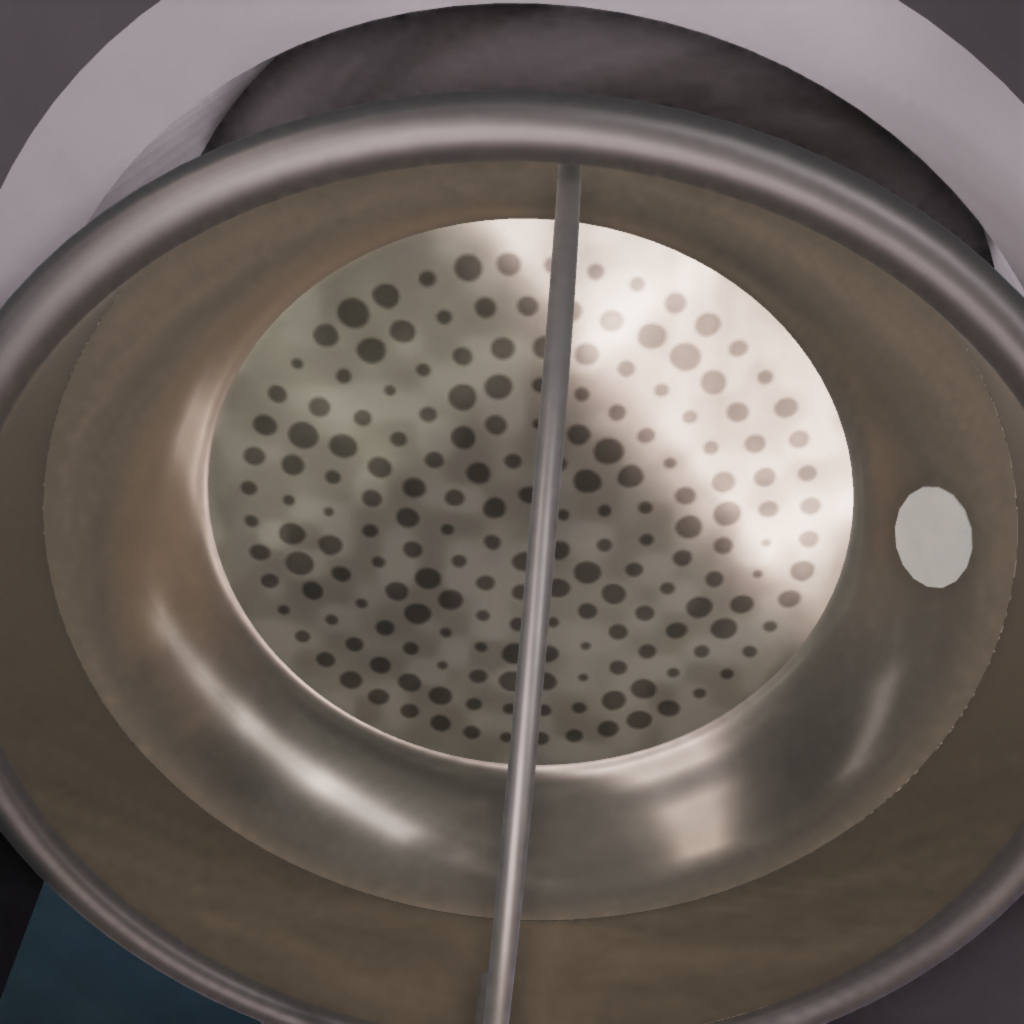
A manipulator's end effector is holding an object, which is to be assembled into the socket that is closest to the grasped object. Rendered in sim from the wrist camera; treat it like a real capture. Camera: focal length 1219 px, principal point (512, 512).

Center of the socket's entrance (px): (525, 550)
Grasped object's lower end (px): (526, 523)
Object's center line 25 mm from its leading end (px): (502, 904)
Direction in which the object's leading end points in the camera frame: [0.04, -0.54, 0.84]
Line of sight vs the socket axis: 34 degrees
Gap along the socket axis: 2.3 mm
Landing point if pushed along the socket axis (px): (532, 500)
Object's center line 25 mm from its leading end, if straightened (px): (431, 892)
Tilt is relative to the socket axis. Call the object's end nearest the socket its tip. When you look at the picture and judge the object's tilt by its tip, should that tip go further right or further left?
The tip should go further right.
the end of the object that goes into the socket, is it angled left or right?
left
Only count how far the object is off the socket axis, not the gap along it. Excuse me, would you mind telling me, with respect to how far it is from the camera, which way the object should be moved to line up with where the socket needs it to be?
Farther from the camera
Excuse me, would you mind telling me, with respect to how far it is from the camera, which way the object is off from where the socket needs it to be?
Too near the camera
